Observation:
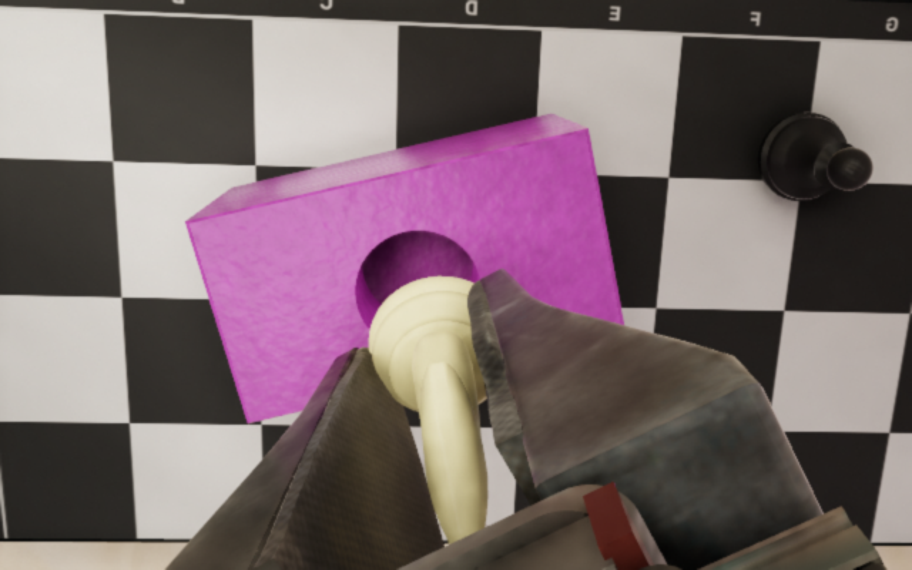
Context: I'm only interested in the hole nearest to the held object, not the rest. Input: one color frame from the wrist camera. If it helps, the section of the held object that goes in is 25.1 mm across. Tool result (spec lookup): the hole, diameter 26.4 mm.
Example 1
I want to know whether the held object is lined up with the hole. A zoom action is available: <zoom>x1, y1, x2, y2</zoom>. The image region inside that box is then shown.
<zoom>270, 140, 650, 520</zoom>
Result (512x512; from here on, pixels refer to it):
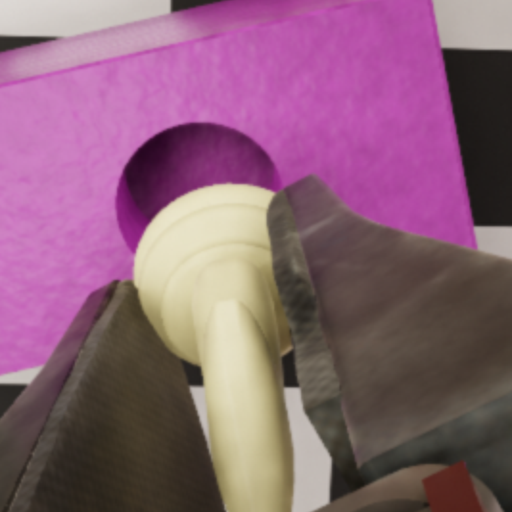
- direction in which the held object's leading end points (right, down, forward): [-0.07, -0.42, 0.91]
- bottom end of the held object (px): (229, 268)
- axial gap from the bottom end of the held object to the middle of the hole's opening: 29.9 mm
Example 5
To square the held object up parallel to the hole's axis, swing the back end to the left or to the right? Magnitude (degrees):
left, 1°
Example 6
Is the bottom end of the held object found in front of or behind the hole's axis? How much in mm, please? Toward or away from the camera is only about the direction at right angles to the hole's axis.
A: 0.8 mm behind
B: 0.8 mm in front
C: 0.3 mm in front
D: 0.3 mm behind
A
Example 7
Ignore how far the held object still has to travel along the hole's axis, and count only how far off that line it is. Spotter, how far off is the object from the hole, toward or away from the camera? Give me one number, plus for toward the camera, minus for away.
-0.8 mm
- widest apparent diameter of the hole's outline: 169 px
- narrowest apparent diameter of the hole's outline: 162 px
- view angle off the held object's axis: 28°
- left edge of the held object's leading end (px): (134, 275)
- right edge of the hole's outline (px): (284, 199)
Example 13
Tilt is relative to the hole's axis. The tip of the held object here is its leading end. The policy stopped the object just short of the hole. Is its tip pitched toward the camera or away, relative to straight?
Its tip is pitched toward the camera.
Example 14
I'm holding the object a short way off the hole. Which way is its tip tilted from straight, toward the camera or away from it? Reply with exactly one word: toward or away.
toward
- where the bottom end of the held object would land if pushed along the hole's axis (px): (223, 208)
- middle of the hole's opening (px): (200, 205)
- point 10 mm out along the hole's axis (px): (201, 222)
